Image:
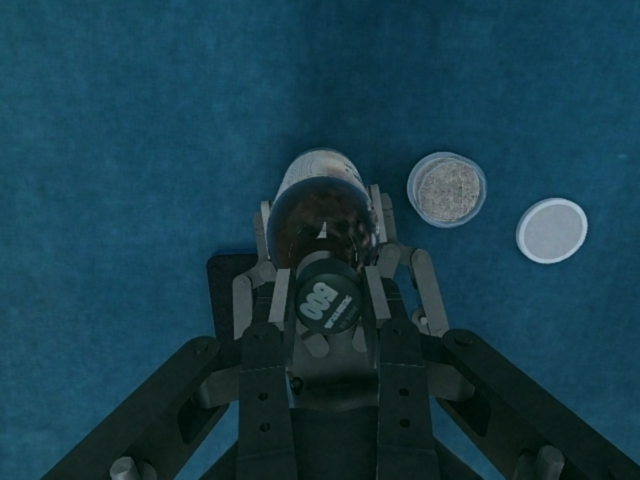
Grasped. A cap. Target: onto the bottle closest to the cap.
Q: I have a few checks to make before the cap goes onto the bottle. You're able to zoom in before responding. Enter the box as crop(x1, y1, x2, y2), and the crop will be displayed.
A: crop(280, 230, 390, 340)
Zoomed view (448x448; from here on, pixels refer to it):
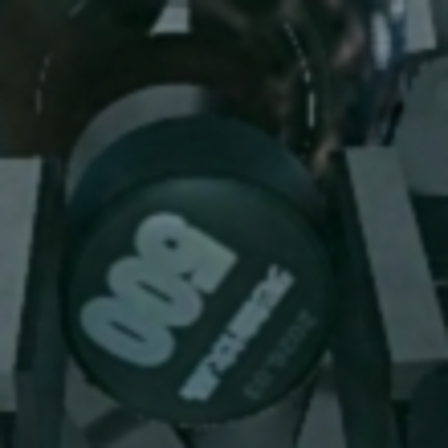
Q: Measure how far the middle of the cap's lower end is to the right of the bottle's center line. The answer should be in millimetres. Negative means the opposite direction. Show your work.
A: Leading end at (195, 236), bottle at (177, 188)
Gap along the axis ≈ 4.3 mm
Pushed straight on, it lands at (194, 219)
Its miss has a component of 16.1 px right
Scale that way ≈ 9.24 px/mm
Offset = 16.1 / 9.24 = 1.7 mm
Answer: 1.7
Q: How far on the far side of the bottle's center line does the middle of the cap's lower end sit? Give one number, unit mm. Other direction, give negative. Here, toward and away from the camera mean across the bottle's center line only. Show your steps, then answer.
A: Leading end at (195, 236), bottle at (177, 188)
Gap along the axis ≈ 4.3 mm
Pushed straight on, it lands at (194, 219)
Its miss has a component of 31.5 px to the far side
Scale that way ≈ 8.42 px/mm
Offset = 31.5 / 8.42 = 3.7 mm
Answer: 3.7
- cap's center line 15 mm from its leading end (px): (198, 303)
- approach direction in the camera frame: [0.00, -0.33, 0.94]
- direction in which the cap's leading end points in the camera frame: [0.00, -0.33, 0.95]
